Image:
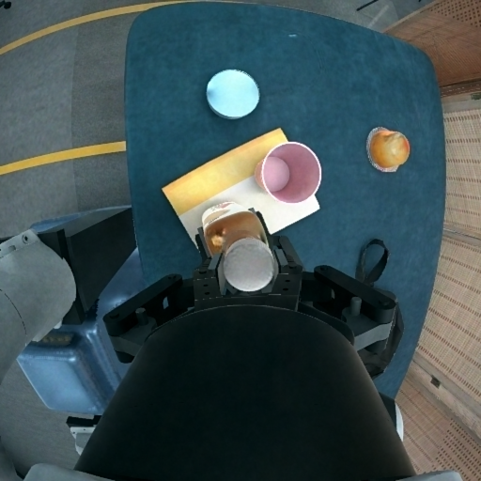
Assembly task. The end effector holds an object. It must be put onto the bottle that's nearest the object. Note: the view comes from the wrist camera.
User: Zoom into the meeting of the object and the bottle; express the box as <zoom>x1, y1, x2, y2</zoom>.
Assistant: <zoom>210, 210, 310, 310</zoom>
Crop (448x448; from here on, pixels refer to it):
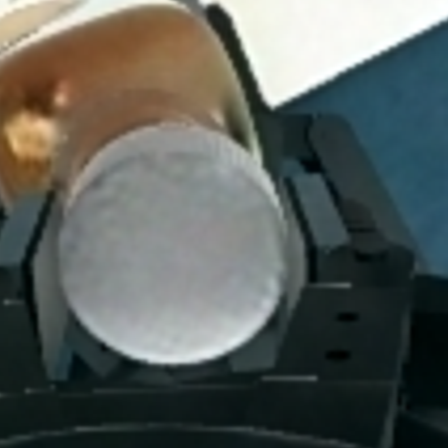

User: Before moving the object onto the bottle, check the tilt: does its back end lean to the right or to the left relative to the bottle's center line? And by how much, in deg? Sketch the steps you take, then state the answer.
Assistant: Leading end at [173, 227]
10 mm back along its center line: [173, 248]
If it were straight, that would be at [186, 246]
The difference has a component of 12.2 px to the left
At about 5.75 px/mm, that's 12.2 / 5.75 = 2.1 mm
Its back end leans asin(2.1 / 10) = 12° that way, so its leading end points to the right
Answer: left, 12°

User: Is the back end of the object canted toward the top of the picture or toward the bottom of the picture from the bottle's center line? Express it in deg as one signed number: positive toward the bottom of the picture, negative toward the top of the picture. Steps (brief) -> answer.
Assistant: Leading end at [173, 227]
10 mm back along its center line: [173, 248]
If it were straight, that would be at [186, 246]
The difference has a component of 1.4 px toward the bottom of the picture
At about 5.52 px/mm, that's 1.4 / 5.52 = 0.3 mm
Its back end leans asin(0.3 / 10) = 2° that way, so its leading end points toward the top of the picture
Answer: 2
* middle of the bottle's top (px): [155, 198]
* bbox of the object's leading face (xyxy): [65, 122, 281, 325]
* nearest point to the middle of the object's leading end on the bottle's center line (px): [174, 227]
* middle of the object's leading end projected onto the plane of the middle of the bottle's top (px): [154, 198]
